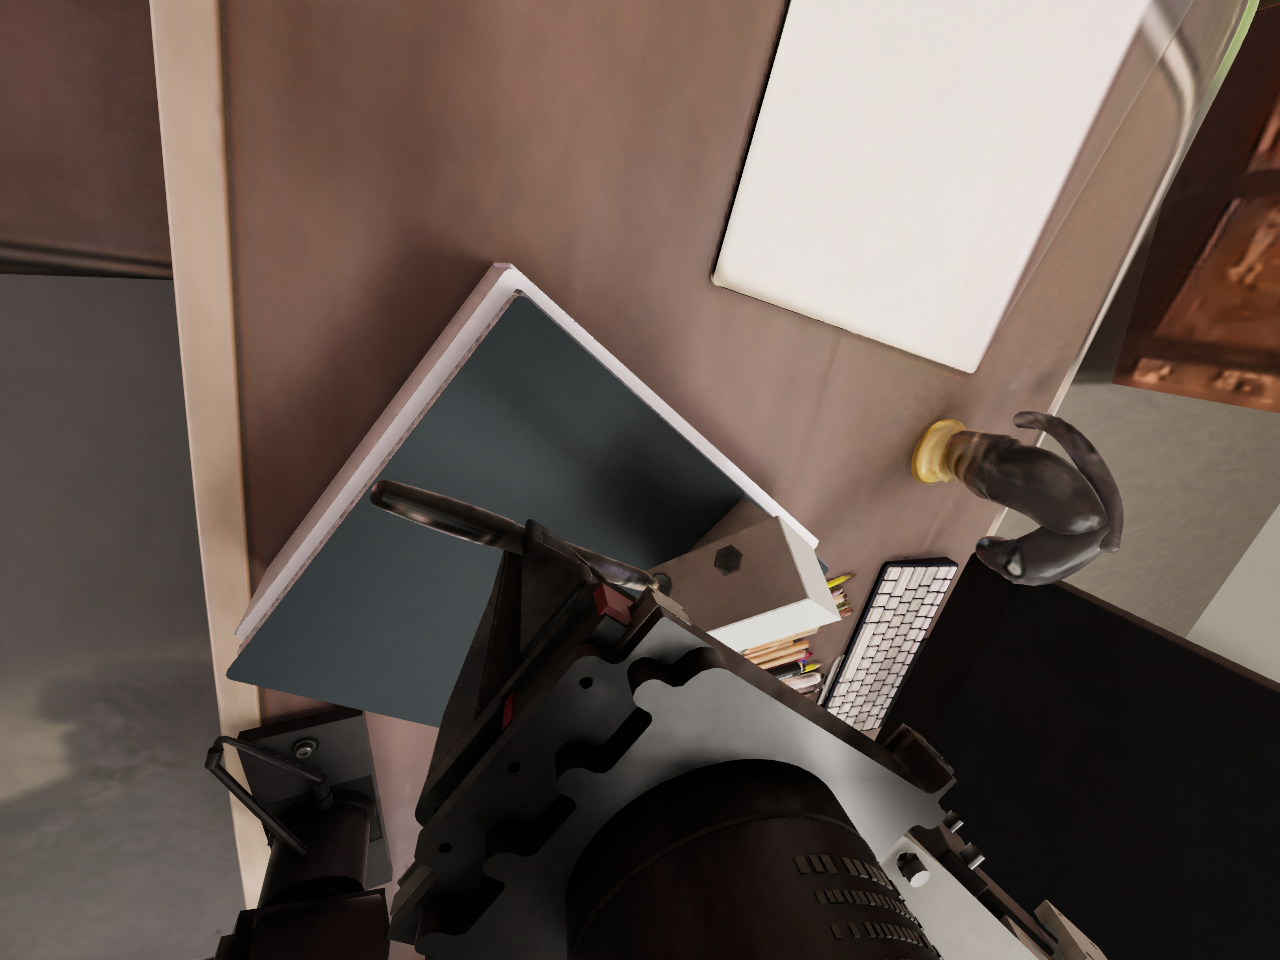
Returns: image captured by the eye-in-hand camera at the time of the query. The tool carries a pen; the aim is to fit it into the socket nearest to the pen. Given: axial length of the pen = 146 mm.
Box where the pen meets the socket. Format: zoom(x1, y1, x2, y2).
zoom(590, 550, 690, 650)
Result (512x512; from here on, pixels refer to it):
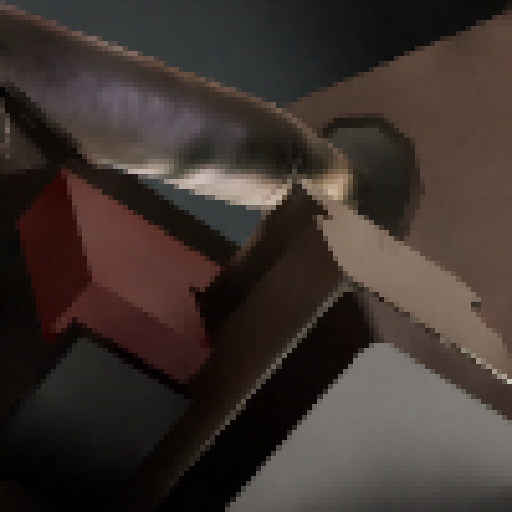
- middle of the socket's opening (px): (351, 192)
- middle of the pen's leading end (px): (352, 186)
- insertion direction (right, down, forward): [0.55, 0.37, 0.74]
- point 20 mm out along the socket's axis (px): (240, 150)
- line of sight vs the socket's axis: 33.9°
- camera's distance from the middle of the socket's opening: 24.5 cm
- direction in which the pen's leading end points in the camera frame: [0.55, 0.35, 0.76]
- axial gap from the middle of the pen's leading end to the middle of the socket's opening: 3 mm
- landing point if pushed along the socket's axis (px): (367, 192)

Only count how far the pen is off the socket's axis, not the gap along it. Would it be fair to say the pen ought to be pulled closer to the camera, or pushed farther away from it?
pushed

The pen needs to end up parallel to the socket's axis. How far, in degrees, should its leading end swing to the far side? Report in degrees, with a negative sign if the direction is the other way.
-0.9
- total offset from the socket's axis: 2 mm
